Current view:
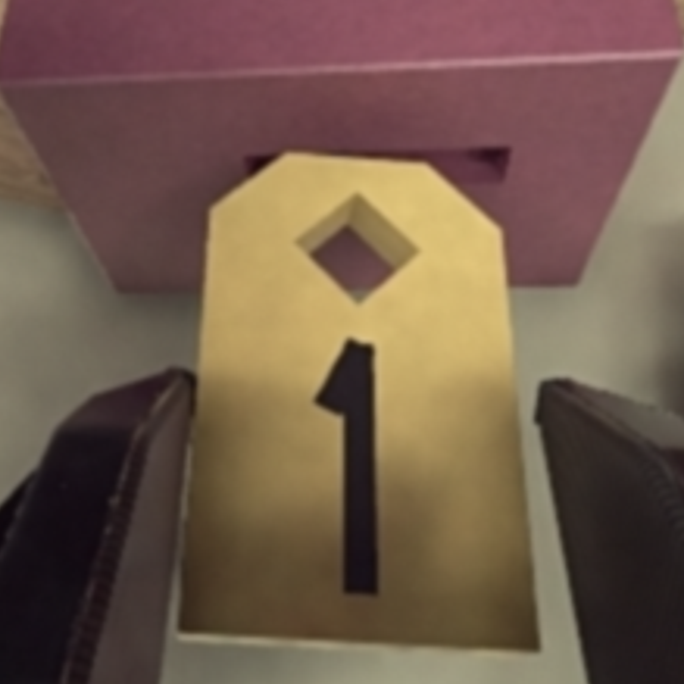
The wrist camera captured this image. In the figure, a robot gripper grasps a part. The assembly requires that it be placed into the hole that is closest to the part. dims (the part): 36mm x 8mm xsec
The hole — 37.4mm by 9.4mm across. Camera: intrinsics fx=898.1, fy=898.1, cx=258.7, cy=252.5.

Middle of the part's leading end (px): x=351, y=173
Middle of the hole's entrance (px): x=375, y=169
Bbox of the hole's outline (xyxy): [243, 146, 512, 190]
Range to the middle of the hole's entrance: 13.2 cm
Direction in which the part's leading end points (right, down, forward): [0.04, -0.88, 0.47]
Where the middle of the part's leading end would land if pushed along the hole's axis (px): x=351, y=127
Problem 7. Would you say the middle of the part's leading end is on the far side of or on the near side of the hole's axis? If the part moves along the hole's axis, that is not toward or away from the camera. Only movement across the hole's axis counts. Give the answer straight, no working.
Near side
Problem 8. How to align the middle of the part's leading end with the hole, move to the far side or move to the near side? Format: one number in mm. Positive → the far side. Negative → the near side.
+10.6
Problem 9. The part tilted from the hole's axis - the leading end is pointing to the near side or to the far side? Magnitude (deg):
0°
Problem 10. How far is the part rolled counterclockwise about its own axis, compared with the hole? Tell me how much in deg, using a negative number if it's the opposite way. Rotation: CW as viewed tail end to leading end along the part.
-11
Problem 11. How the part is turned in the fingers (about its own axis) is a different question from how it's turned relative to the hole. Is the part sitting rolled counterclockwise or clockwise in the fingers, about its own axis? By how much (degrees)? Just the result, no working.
Clockwise, 5°
